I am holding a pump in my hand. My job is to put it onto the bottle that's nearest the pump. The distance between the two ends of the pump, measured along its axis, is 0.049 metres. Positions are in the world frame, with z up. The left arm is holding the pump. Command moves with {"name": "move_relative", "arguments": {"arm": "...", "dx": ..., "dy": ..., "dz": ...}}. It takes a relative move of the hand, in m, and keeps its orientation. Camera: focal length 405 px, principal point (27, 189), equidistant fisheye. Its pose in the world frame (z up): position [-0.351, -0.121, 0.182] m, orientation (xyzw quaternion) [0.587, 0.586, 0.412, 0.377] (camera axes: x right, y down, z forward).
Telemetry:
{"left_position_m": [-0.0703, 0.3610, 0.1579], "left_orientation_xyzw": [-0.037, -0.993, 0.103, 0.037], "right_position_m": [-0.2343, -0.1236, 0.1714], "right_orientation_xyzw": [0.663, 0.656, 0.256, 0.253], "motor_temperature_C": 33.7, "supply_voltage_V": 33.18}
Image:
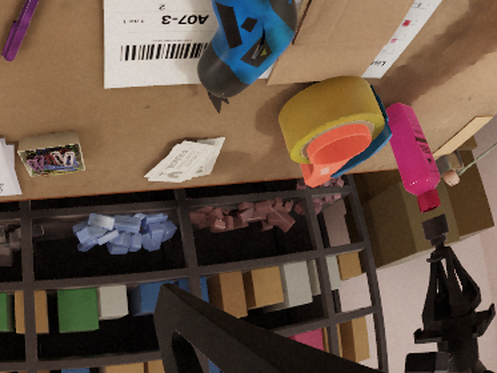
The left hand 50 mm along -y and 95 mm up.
{"name": "move_relative", "arguments": {"arm": "left", "dx": 0.0000, "dy": -0.0500, "dz": 0.0950}}
